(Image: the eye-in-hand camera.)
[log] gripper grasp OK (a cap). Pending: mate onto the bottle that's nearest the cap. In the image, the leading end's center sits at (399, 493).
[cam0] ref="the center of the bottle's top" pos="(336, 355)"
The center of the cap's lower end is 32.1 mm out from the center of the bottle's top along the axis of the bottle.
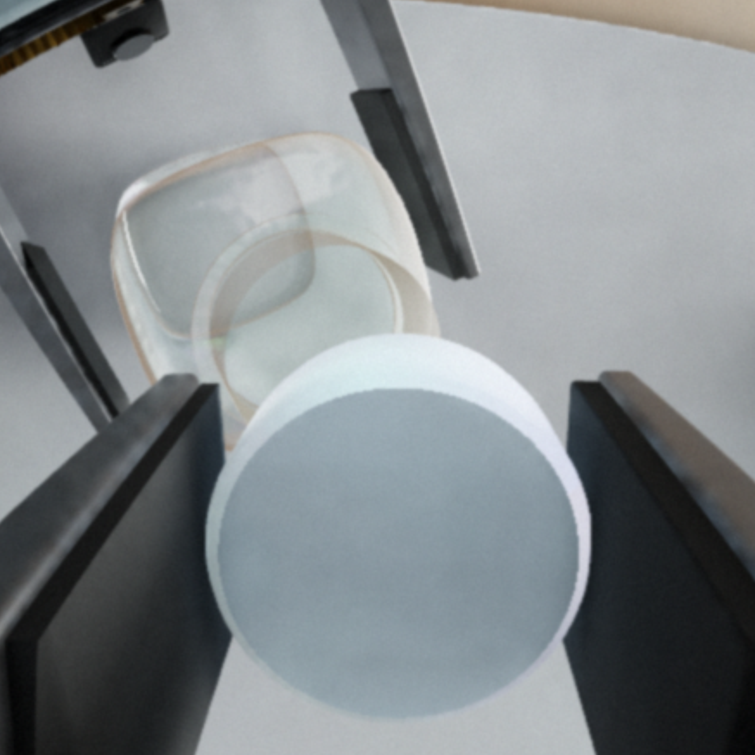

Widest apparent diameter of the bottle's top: 222 px
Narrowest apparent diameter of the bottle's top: 207 px
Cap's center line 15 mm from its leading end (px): (398, 544)
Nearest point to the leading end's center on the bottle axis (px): (404, 422)
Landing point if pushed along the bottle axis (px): (334, 411)
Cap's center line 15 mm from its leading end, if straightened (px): (445, 550)

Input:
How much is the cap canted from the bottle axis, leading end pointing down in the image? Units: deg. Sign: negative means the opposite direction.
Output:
+4

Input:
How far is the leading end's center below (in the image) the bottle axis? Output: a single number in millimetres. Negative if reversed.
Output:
+9
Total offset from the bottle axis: 9 mm
